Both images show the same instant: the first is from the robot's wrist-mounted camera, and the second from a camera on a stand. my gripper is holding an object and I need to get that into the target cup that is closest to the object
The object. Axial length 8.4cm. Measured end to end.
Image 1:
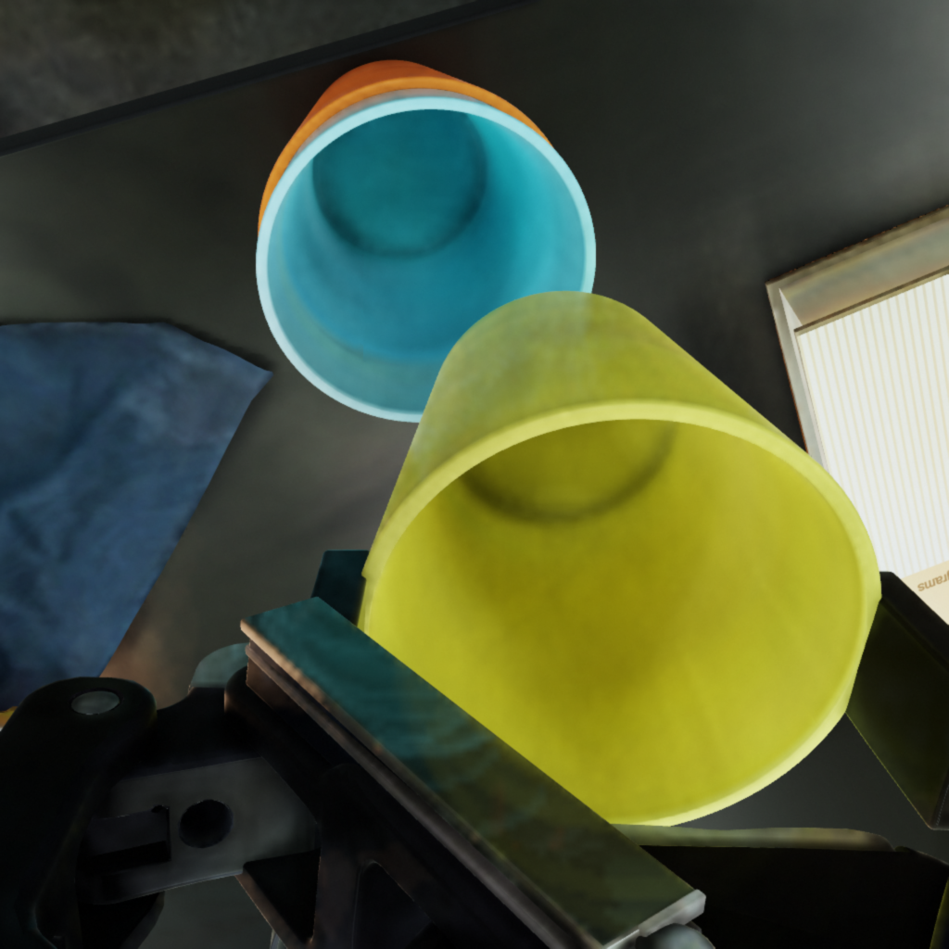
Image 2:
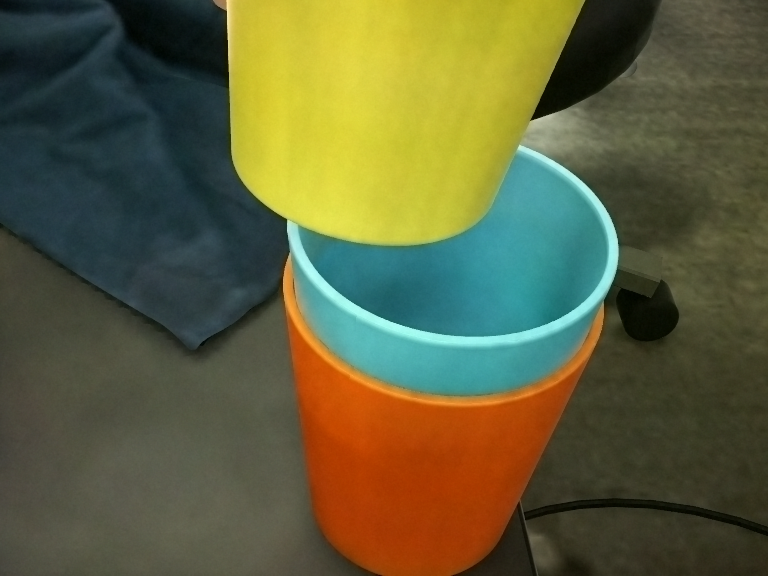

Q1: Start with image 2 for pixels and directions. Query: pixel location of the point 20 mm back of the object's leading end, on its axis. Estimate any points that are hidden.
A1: (380,88)

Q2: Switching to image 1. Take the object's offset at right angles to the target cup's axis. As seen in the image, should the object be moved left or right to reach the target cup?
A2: Left

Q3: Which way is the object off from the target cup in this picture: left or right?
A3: right

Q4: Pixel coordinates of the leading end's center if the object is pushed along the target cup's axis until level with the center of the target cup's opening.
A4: (531,350)

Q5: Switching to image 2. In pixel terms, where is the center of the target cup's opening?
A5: (453,226)

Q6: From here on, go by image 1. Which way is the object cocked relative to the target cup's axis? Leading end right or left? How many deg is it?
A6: 5° right

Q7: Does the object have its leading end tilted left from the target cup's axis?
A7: No

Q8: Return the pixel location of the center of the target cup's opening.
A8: (429,274)

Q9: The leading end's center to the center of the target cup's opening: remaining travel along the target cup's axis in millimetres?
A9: 31.0 mm

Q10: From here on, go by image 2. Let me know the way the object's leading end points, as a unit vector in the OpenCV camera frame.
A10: [-0.18, 0.79, 0.59]

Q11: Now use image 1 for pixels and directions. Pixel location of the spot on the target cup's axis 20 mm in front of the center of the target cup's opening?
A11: (439,308)

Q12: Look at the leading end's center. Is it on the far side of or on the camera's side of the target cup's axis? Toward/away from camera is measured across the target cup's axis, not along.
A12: Far side

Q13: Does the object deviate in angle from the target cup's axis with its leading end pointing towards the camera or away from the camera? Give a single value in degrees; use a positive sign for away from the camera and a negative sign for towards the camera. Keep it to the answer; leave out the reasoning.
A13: 6

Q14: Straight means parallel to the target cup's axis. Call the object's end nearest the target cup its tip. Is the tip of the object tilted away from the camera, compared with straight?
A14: Yes

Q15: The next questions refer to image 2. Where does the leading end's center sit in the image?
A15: (363,172)

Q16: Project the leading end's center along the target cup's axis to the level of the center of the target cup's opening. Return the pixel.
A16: (352,281)

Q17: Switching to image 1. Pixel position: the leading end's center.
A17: (558,411)

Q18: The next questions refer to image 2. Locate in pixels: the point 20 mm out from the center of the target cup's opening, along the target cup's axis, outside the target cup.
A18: (464,158)

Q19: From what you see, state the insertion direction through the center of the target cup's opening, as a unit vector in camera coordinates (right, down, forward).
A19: [-0.09, 0.74, 0.67]

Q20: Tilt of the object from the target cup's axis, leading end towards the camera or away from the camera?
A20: Towards

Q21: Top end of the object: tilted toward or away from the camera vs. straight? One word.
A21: away
